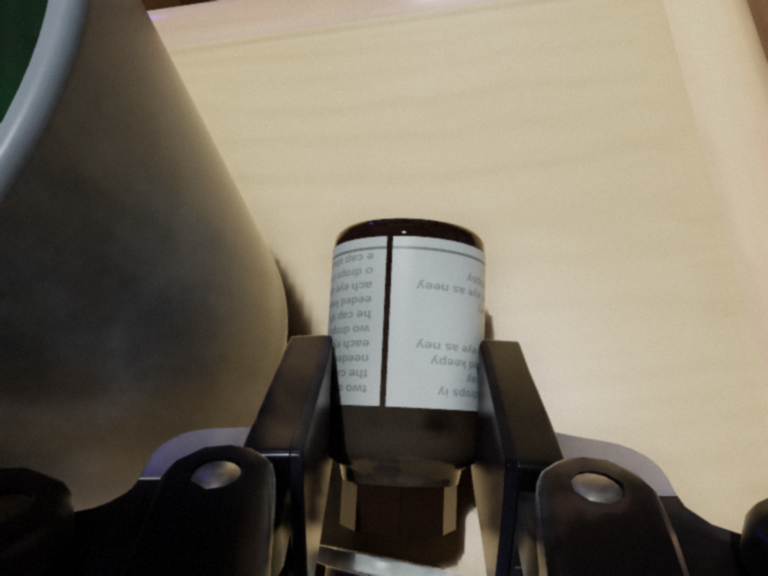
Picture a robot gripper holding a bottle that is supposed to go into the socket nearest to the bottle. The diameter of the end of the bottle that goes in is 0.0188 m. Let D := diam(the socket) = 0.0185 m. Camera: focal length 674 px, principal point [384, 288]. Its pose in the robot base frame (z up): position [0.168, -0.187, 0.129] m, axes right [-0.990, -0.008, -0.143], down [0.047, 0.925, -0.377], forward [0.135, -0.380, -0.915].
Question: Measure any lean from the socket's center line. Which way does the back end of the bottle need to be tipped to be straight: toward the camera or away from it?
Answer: The back end needs to be tipped away from the camera.
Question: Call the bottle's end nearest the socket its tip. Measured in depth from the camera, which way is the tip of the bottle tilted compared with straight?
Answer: Away from the camera
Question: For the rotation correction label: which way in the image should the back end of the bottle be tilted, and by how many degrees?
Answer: Right, 8°
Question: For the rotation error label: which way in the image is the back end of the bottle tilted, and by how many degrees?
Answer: Left, 8°
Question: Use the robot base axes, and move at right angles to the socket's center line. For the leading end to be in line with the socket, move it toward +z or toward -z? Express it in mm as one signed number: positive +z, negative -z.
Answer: -4
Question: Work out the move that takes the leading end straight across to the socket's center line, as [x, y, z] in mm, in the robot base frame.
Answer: [0.7, -0.1, -4.0]
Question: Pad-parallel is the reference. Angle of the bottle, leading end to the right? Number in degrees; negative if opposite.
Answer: -1
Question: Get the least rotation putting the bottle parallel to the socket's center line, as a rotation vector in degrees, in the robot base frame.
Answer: [11, -2, -6]
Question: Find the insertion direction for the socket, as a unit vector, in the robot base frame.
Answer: [0.18, 0.98, 0.01]
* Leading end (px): [397, 526]
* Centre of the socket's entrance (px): [390, 559]
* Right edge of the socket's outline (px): [449, 570]
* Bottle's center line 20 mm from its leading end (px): [402, 398]
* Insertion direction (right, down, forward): [-0.18, 0.92, -0.36]
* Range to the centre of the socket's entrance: 11.7 cm
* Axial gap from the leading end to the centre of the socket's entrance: 5 mm
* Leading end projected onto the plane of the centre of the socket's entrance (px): [392, 559]
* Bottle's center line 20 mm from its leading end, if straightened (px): [418, 402]
